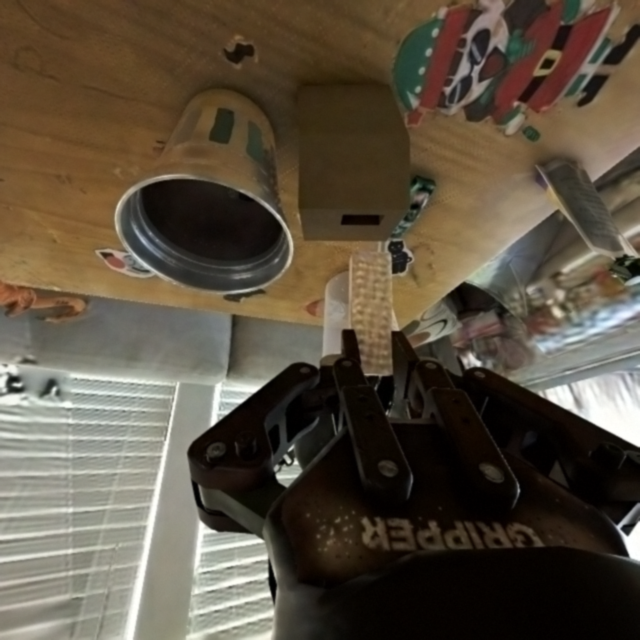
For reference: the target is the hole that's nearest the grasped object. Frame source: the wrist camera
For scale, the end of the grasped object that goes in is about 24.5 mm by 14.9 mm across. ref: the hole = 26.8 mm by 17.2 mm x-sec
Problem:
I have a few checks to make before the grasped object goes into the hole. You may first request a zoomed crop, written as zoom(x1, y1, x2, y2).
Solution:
zoom(250, 160, 480, 390)
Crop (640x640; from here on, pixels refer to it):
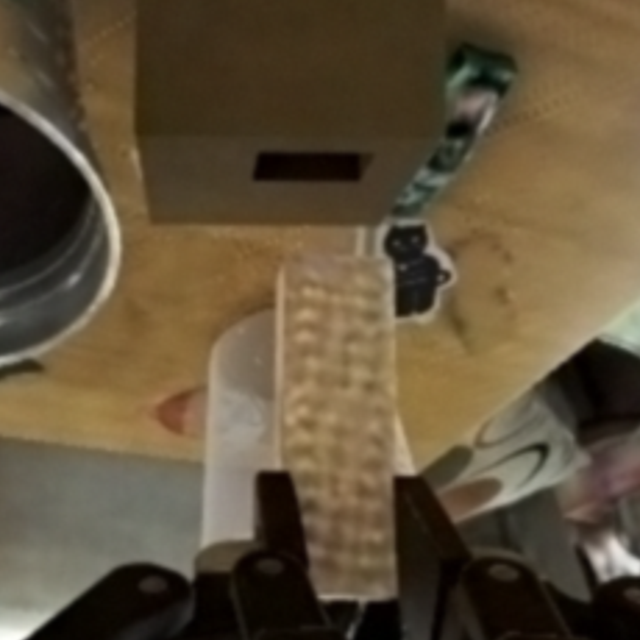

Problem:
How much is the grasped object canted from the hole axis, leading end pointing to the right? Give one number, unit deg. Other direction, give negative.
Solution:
0

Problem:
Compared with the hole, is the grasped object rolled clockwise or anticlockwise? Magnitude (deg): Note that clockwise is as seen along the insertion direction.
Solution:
1° clockwise

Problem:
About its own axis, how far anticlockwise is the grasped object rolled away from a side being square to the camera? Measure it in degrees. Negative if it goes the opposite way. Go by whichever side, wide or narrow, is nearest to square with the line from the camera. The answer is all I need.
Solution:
-11

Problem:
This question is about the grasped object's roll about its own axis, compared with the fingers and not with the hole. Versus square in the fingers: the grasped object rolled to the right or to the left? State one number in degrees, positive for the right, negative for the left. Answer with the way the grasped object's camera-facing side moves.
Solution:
+1

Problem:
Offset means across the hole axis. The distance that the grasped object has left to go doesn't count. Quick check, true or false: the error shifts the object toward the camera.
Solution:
True

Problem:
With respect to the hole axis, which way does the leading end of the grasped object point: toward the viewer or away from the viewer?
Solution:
Away

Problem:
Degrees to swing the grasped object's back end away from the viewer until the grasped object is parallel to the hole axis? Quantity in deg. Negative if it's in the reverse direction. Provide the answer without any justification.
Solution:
+10

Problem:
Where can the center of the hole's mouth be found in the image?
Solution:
(311, 167)

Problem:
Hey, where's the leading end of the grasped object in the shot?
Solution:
(332, 269)

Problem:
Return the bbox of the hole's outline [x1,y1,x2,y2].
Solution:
[251, 151, 375, 181]

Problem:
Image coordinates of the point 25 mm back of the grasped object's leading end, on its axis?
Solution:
(333, 372)

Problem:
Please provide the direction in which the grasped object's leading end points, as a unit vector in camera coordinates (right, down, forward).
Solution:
[0.04, -0.97, 0.22]

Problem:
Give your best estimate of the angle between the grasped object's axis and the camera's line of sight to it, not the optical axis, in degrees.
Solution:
65

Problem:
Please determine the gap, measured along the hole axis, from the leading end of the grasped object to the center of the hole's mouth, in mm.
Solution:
25

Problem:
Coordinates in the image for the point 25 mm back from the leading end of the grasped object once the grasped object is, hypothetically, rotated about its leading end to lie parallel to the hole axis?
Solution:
(332, 376)

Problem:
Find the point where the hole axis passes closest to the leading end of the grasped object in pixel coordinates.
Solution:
(310, 273)

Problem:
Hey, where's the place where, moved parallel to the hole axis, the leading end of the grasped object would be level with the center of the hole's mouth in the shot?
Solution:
(332, 161)
